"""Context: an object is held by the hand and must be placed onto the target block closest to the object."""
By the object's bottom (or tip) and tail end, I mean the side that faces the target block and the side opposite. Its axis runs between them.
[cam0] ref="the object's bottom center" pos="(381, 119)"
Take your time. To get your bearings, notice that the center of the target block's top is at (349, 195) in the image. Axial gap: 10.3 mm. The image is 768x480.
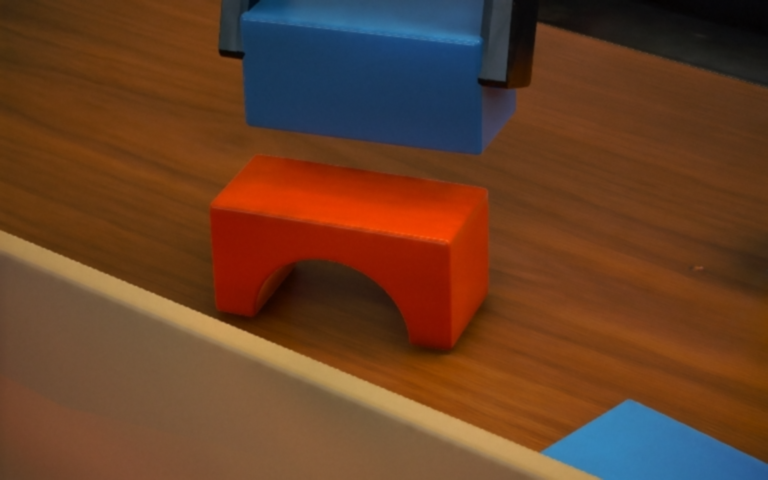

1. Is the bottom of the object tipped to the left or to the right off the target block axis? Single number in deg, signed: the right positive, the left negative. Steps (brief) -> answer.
Bottom at (381, 119)
20 mm back along its center line: (378, 42)
If it were straight, that would be at (379, 43)
The difference has a component of 1.1 px to the left
At about 4.23 px/mm, that's 1.1 / 4.23 = 0.3 mm
Its tail end leans asin(0.3 / 20) = 1° that way, so its bottom points to the right
=> 1
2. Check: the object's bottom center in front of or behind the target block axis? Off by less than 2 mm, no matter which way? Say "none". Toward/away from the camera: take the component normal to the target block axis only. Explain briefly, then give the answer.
Bottom at (381, 119), target block at (349, 195)
Gap along the axis ≈ 10.3 mm
Pushed straight on, it lands at (381, 158)
Its miss has a component of 36.4 px away from the viewer
Scale that way ≈ 1.89 px/mm
Offset = 36.4 / 1.89 = 19.3 mm
=> Behind
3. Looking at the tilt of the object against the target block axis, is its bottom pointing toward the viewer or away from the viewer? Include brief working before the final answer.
Bottom at (381, 119)
20 mm back along its center line: (378, 42)
If it were straight, that would be at (379, 43)
The difference has a component of 1.2 px away from the viewer
At about 1.71 px/mm, that's 1.2 / 1.71 = 0.7 mm
Its tail end leans asin(0.7 / 20) = 2° that way, so its bottom points toward the viewer
=> Toward
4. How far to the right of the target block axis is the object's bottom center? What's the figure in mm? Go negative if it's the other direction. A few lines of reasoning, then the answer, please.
Bottom at (381, 119), target block at (349, 195)
Gap along the axis ≈ 10.3 mm
Pushed straight on, it lands at (381, 158)
Its miss has a component of 32.8 px to the right
Scale that way ≈ 4.19 px/mm
Offset = 32.8 / 4.19 = 7.8 mm
=> 7.8
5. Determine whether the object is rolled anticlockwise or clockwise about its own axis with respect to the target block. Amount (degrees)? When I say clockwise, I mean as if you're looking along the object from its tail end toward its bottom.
Clockwise, 1 degree
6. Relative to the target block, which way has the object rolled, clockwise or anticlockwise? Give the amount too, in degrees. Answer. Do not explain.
Clockwise, 1 degree
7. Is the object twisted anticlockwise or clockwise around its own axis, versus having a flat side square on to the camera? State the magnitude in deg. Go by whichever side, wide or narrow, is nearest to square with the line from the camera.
Clockwise, 21 degrees
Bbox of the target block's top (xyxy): [208, 151, 489, 242]
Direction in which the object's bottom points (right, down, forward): [0.03, 0.90, 0.44]
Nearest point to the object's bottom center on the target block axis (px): (348, 156)
